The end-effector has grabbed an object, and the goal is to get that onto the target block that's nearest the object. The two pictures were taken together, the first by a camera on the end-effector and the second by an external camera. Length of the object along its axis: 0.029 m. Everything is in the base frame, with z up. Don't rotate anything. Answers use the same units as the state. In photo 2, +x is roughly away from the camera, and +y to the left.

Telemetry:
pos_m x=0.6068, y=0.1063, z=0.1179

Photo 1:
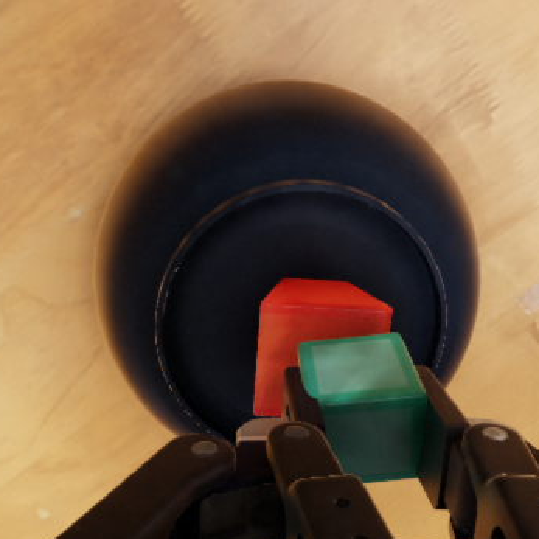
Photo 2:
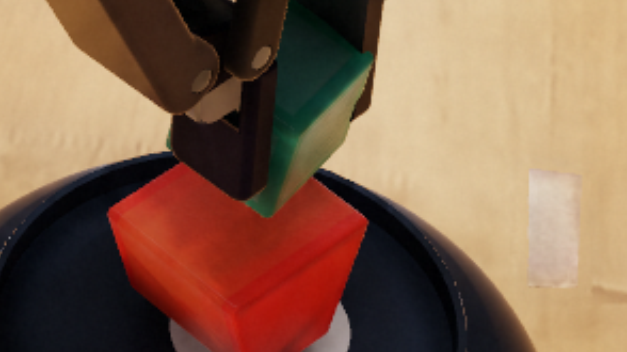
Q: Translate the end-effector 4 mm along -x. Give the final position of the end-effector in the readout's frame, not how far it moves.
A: x=0.6028, y=0.1063, z=0.1179
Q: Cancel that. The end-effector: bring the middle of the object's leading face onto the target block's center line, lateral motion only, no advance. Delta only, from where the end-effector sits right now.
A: x=-0.0056, y=0.0026, z=0.0000
